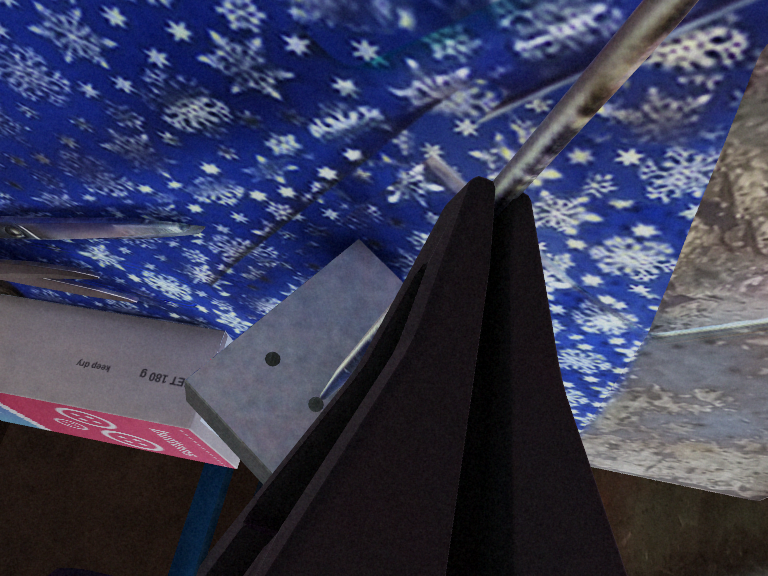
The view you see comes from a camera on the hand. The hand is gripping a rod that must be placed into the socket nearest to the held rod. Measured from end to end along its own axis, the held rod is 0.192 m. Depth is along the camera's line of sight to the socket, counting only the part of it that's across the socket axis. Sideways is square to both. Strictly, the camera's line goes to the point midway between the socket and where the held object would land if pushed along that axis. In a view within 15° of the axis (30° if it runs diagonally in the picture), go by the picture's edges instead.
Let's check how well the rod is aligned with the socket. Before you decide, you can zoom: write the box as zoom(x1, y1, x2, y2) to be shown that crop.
zoom(280, 350, 380, 450)
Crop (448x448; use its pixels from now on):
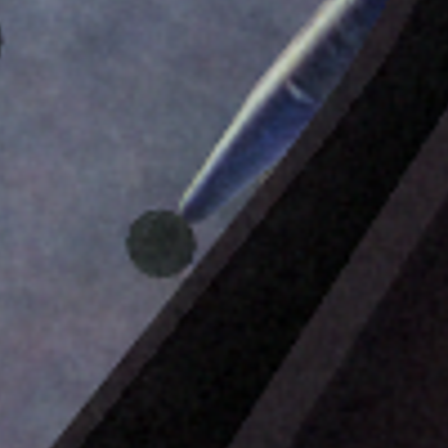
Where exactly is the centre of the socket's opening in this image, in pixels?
[161, 243]
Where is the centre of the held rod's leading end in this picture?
[191, 213]
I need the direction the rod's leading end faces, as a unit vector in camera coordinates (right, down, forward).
[-0.29, 0.38, 0.88]
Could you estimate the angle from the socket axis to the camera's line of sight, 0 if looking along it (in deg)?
16°
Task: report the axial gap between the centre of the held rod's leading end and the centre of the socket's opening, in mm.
2 mm
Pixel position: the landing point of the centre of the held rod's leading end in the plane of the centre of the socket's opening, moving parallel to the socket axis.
[186, 221]
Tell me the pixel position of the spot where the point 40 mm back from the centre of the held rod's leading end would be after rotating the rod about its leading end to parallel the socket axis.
[290, 51]
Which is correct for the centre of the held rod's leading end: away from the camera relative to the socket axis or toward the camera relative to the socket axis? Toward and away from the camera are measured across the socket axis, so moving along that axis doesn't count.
Away
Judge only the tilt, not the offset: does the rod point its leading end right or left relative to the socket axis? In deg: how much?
Left, 3°
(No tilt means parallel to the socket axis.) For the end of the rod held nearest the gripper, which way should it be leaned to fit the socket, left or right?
left
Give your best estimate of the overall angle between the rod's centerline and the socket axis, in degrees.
3°
